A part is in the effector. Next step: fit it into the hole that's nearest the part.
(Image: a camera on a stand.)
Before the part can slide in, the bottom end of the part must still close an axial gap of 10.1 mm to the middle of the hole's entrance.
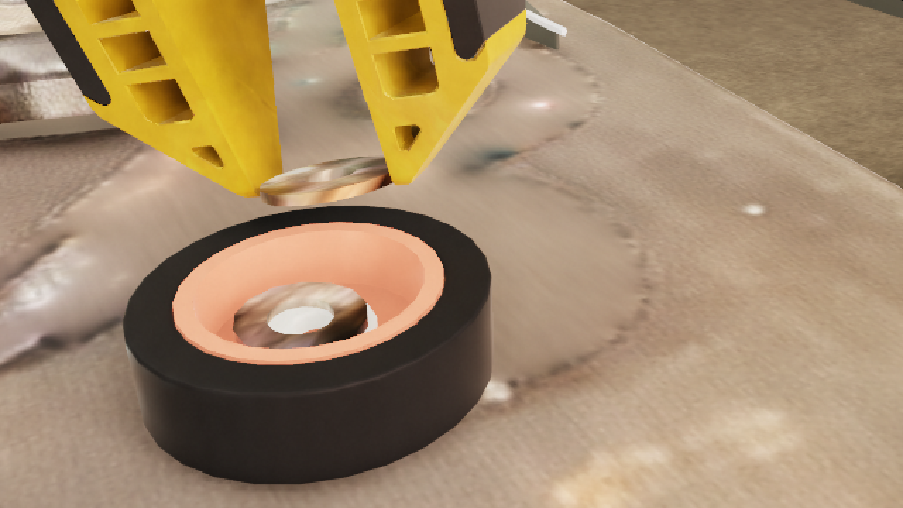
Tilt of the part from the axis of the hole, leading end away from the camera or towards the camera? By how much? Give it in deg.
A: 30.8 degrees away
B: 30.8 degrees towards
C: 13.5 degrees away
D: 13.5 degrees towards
D
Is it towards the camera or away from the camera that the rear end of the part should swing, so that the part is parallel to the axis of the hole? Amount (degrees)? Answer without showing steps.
13.5 degrees towards
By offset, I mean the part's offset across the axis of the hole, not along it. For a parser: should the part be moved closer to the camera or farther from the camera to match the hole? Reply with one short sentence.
It should be moved closer to the camera.
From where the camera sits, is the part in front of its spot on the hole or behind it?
behind
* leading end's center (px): x=332, y=185
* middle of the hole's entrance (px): x=310, y=284
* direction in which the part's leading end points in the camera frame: [0.17, 0.94, 0.29]
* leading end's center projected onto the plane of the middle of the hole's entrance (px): x=336, y=228
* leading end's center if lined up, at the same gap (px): x=304, y=238
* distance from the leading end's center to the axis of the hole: 23.0 mm
